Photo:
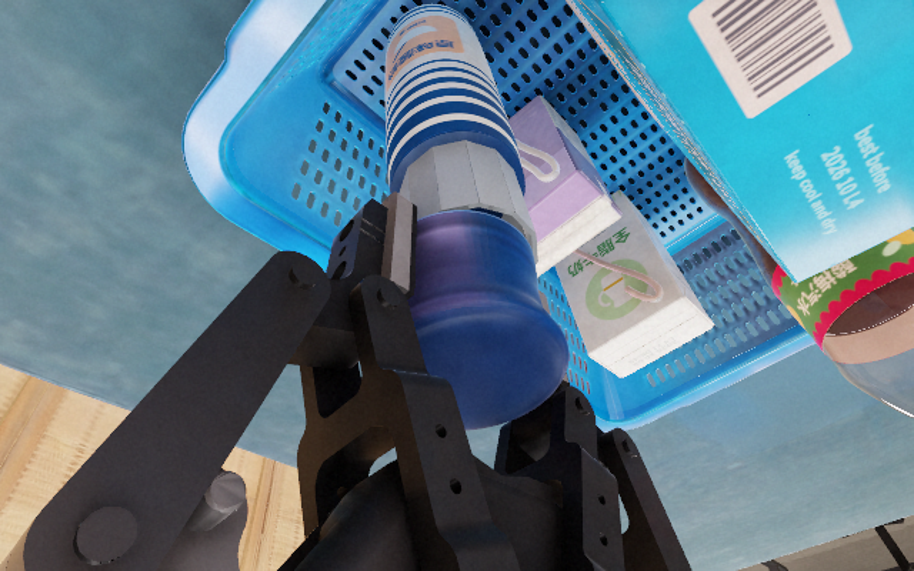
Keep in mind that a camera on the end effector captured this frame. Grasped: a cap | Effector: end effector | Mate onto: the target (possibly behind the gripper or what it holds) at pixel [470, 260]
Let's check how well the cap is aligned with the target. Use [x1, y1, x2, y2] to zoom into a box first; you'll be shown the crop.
[340, 100, 650, 410]
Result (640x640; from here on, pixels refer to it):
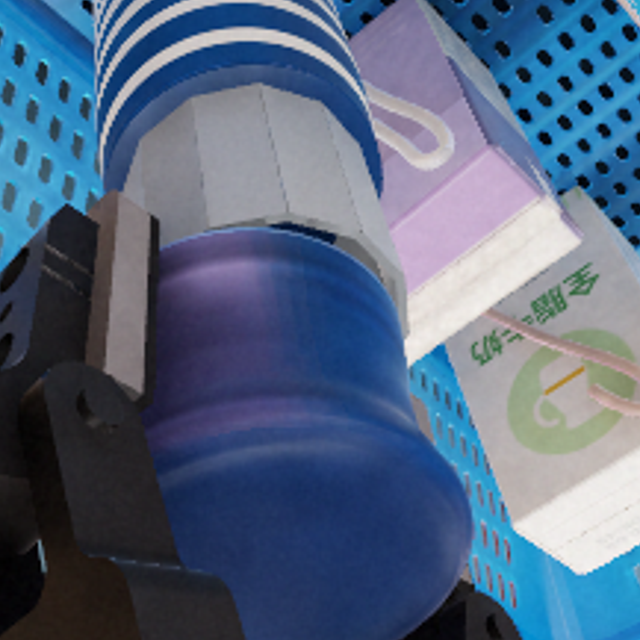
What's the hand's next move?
Move the cap 4.9 mm right and 3.1 mm toward the camera. Then guide it straight on.
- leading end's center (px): (239, 363)
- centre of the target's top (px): (269, 332)
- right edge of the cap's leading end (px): (402, 338)
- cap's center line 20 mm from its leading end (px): (253, 467)
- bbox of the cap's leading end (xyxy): [74, 228, 402, 474]
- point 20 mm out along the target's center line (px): (288, 434)
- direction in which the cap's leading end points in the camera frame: [-0.09, -0.68, 0.73]
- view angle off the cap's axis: 42 degrees
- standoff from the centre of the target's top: 2.1 mm
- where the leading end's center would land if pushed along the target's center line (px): (238, 354)
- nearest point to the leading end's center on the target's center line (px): (271, 342)
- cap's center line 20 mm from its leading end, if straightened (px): (255, 468)
